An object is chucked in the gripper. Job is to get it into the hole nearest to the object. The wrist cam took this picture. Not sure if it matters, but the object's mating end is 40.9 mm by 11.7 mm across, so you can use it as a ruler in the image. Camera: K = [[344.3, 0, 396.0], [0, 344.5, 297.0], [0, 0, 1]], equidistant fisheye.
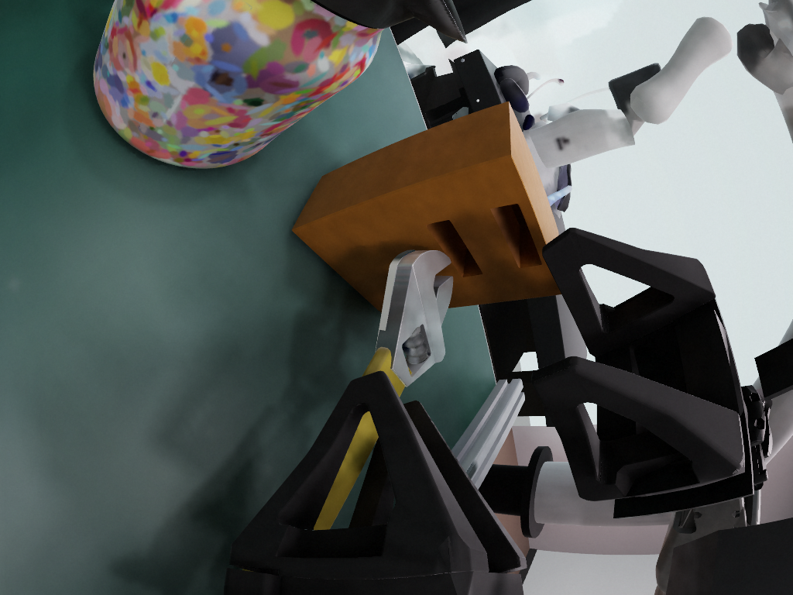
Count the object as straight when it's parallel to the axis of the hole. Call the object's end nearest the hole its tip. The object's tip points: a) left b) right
b
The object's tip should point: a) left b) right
a
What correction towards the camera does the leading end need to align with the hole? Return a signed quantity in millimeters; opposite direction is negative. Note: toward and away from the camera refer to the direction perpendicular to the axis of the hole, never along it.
4.4
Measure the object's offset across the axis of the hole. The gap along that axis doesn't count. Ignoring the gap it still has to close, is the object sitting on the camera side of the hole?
No
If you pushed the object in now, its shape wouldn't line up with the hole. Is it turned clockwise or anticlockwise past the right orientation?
It's turned clockwise past it.
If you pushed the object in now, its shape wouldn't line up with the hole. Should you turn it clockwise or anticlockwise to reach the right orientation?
Turn it anticlockwise.
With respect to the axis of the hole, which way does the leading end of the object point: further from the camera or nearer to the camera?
further
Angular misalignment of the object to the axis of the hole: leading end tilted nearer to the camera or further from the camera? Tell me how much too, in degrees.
further, 3°
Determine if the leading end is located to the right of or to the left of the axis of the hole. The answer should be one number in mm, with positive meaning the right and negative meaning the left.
-6.6
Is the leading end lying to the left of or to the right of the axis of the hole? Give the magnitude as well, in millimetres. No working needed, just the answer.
left, 6.6 mm
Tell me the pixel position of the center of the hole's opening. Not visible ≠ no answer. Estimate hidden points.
(456, 251)
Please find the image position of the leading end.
(441, 257)
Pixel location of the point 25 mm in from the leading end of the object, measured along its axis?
(421, 295)
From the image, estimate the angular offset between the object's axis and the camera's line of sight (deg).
50°
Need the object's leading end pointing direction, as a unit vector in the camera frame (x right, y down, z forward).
[0.44, -0.74, 0.51]
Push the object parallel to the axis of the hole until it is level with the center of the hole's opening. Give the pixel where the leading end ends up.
(442, 254)
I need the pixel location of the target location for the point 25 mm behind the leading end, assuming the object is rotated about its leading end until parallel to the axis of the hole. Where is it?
(432, 300)
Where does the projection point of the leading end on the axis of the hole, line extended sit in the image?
(455, 254)
